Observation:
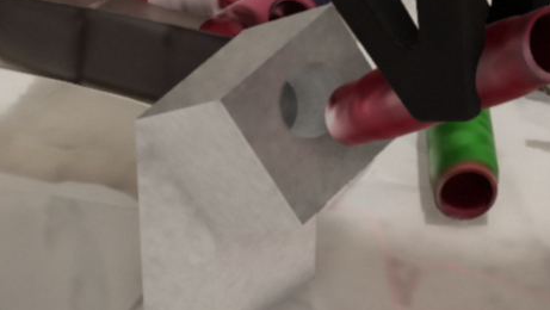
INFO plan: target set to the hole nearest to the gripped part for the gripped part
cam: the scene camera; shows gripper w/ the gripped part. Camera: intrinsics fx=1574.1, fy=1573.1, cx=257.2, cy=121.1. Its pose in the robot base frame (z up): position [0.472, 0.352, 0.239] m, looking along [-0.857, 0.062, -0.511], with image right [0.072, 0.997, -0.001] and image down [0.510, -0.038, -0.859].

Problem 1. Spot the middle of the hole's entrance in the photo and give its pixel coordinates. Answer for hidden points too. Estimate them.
(312, 99)

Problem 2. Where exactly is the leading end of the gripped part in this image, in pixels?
(352, 114)

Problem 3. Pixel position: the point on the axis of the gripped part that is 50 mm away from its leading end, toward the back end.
(525, 52)

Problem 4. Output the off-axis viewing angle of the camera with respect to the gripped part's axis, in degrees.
39 degrees

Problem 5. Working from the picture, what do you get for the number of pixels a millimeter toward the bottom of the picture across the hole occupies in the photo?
5.0

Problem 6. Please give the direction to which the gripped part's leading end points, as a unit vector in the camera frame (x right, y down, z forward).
[-0.55, 0.21, 0.81]

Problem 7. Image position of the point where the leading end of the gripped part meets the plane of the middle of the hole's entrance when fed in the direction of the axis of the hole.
(337, 117)

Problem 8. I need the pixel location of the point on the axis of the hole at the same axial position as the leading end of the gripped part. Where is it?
(328, 96)

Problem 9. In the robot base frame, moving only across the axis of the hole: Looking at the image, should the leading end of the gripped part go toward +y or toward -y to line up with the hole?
-y

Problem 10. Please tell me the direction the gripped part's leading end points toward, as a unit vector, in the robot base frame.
[-0.63, -0.50, -0.59]

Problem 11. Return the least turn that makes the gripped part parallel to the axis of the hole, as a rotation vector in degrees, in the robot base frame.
[-2, 5, -2]

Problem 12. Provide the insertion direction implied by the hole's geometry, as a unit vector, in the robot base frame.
[-0.70, -0.49, -0.52]

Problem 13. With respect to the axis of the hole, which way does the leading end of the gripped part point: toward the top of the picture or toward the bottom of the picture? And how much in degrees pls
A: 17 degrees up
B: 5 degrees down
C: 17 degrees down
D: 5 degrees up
B

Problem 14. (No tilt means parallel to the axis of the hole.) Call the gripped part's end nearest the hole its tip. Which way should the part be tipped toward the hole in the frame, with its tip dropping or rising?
rising

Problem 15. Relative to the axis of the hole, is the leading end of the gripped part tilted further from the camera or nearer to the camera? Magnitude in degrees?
nearer, 2 degrees

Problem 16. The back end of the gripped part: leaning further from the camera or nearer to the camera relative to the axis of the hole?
further

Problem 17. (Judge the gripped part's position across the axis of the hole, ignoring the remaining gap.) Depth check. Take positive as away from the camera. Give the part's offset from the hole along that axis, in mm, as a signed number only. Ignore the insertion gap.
+5
